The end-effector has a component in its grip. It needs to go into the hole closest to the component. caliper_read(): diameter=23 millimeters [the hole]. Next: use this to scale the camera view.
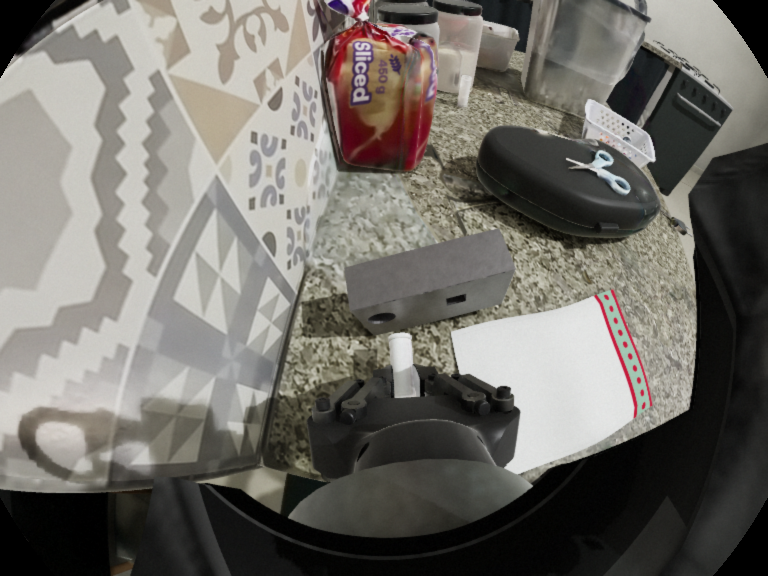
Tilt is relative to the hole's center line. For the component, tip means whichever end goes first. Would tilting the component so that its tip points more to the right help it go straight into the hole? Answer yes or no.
no

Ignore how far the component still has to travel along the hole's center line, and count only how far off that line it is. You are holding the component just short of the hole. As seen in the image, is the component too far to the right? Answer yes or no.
Yes

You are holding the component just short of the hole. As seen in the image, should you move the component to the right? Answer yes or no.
No
